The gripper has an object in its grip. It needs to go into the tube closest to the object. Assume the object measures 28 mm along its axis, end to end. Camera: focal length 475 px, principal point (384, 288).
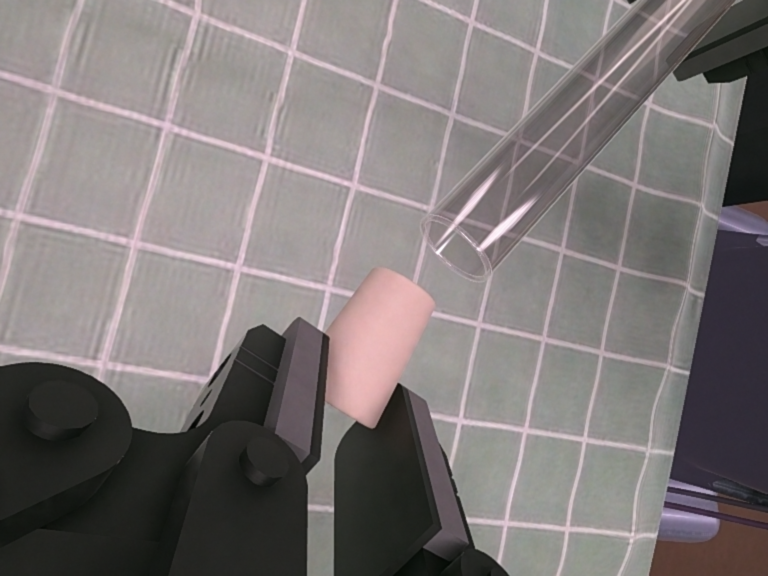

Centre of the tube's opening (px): (452, 251)
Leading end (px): (404, 286)
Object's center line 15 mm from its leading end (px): (366, 348)
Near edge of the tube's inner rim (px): (464, 239)
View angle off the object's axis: 76°
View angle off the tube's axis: 68°
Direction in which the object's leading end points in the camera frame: [0.52, -0.83, 0.22]
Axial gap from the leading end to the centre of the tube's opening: 14.2 mm
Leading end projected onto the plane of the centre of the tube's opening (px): (448, 240)
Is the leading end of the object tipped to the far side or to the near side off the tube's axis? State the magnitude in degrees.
1° to the near side
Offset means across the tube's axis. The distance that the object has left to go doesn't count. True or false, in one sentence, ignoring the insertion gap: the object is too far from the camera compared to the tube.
False, it is not too far from the camera.
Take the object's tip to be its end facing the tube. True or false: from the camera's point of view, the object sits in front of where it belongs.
True
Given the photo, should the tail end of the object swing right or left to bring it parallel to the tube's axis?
Left
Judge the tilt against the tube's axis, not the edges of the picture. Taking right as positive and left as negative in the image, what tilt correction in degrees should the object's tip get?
11°
